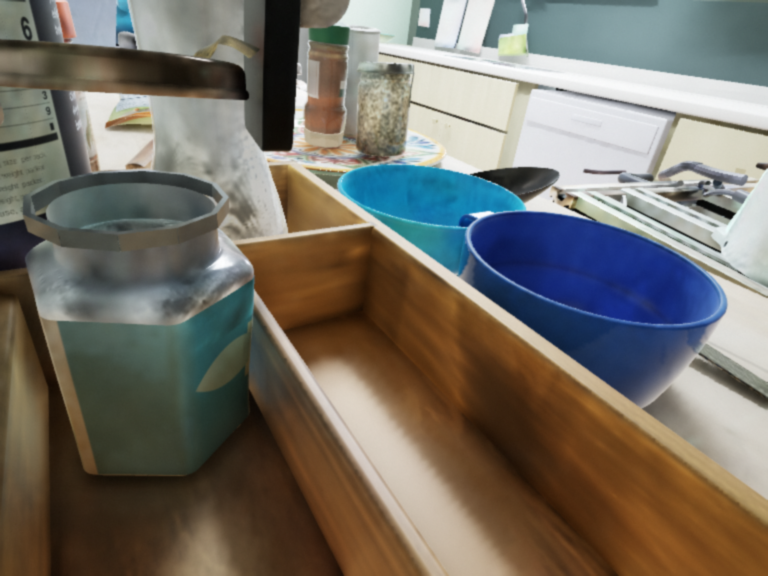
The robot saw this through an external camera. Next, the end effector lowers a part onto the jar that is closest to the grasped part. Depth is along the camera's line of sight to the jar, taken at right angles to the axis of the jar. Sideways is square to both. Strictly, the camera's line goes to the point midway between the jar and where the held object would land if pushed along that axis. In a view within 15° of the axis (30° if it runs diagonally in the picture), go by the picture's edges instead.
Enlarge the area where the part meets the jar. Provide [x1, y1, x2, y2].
[0, 0, 400, 400]
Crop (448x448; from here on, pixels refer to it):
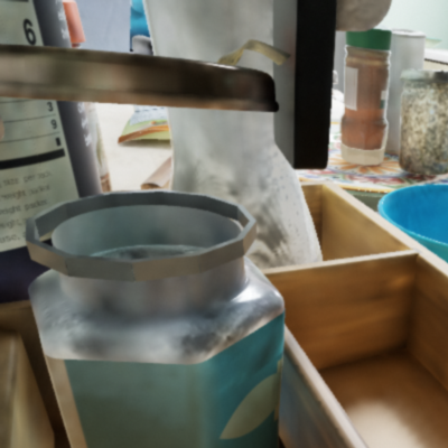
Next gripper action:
Tilt the part's top 9° nearer to the camera, pivoting on its leading end. Move the part 2 mm to the left and 5 mm further from the camera. Then guide it straight on.
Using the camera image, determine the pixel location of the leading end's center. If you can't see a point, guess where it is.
(140, 104)
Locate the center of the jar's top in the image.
(148, 220)
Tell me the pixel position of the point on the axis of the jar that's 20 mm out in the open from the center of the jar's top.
(132, 123)
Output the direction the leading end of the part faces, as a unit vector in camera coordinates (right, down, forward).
[-0.06, 0.93, 0.37]
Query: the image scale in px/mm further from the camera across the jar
1.6
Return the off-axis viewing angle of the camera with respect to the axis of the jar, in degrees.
70
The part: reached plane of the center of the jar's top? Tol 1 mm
no
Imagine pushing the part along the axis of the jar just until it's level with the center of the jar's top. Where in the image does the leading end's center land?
(159, 227)
